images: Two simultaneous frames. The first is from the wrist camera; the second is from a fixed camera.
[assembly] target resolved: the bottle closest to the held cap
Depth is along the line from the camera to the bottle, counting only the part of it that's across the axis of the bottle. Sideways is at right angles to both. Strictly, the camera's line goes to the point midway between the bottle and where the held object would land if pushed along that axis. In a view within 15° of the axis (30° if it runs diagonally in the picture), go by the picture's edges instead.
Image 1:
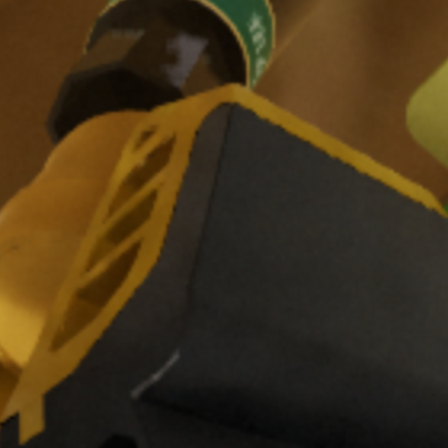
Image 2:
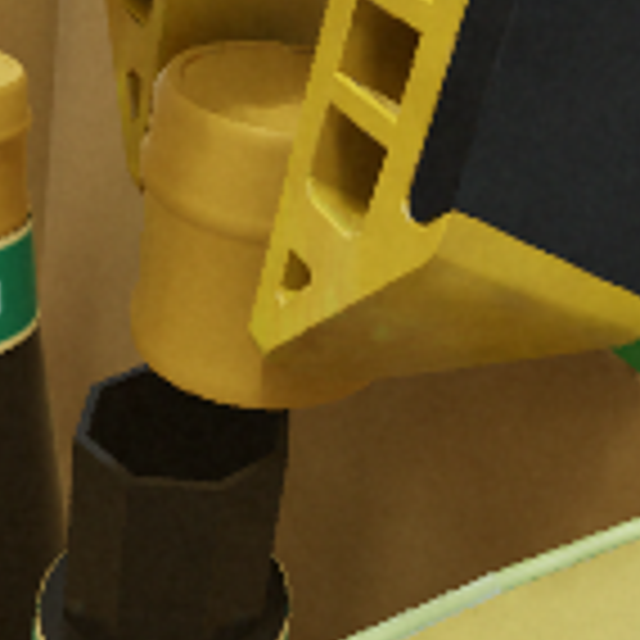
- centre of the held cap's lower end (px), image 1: (144, 203)
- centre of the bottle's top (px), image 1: (121, 136)
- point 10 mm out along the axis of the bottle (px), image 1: (104, 161)
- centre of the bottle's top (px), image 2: (188, 418)
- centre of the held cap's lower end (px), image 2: (264, 328)
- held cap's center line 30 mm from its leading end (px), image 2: (293, 116)
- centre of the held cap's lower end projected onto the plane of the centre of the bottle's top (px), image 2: (254, 402)
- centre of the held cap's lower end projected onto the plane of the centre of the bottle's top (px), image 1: (162, 171)

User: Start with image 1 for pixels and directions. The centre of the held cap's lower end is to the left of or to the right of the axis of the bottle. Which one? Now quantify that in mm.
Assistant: right, 9.2 mm

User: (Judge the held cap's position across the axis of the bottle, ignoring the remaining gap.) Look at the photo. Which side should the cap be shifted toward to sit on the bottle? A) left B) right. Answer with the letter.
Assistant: A

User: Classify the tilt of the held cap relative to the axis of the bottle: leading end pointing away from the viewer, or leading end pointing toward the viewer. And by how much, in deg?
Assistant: toward, 0.8 degrees

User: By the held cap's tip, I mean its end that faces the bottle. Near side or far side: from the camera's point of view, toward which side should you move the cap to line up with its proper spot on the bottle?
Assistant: Near side

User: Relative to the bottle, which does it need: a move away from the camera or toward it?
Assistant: toward
